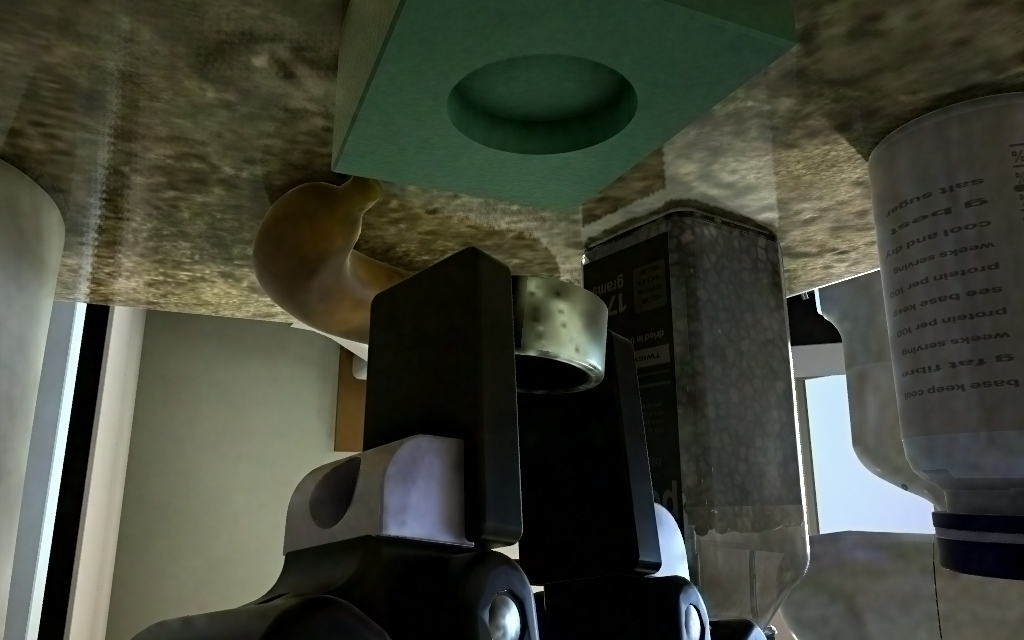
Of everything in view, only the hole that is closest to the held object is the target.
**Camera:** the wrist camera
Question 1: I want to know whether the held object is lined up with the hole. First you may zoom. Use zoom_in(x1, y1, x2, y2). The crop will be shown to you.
zoom_in(250, 10, 700, 460)
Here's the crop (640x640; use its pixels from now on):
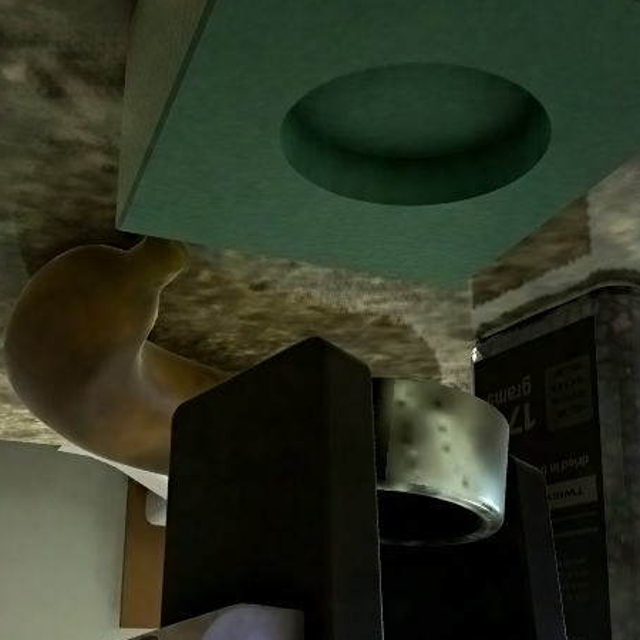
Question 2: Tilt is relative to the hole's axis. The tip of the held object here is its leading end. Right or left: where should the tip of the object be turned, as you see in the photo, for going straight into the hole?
left
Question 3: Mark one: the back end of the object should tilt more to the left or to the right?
right
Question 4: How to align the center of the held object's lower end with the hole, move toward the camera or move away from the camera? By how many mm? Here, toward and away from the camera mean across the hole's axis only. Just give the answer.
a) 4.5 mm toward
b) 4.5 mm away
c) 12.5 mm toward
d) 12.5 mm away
a
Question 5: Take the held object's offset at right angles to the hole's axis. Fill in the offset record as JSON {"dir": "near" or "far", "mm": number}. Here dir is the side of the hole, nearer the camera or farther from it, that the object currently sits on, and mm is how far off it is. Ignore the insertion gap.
{"dir": "far", "mm": 4.5}
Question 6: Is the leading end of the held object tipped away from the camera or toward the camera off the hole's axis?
away
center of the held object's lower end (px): (398, 420)
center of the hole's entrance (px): (414, 143)
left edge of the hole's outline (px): (280, 145)
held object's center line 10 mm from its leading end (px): (389, 509)
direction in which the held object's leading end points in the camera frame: [0.10, -0.94, 0.33]
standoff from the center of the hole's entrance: 30.5 mm
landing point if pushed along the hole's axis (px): (396, 164)
